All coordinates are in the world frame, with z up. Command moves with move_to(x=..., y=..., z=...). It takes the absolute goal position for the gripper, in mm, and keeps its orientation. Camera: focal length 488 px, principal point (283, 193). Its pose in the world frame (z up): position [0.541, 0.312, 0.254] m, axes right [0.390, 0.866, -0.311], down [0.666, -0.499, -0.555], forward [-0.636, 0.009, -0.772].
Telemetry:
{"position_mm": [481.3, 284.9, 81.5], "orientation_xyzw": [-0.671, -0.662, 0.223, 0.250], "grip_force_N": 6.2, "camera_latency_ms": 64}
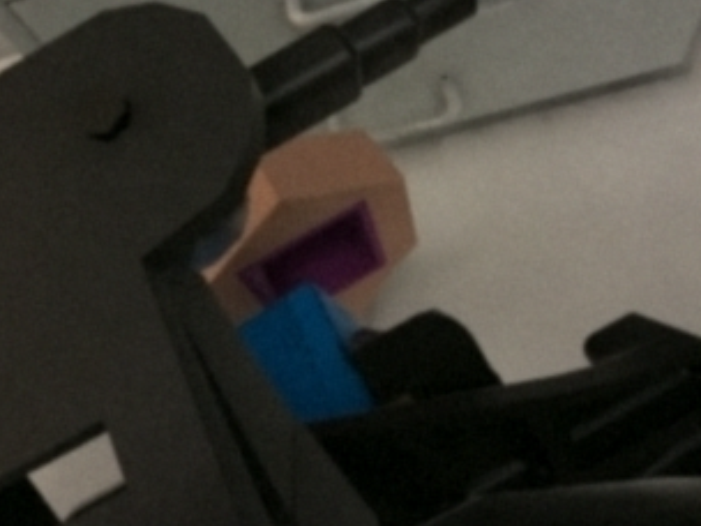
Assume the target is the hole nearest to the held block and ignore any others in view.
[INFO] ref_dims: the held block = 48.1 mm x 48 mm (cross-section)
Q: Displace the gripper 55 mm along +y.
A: move_to(x=481.3, y=339.9, z=81.5)
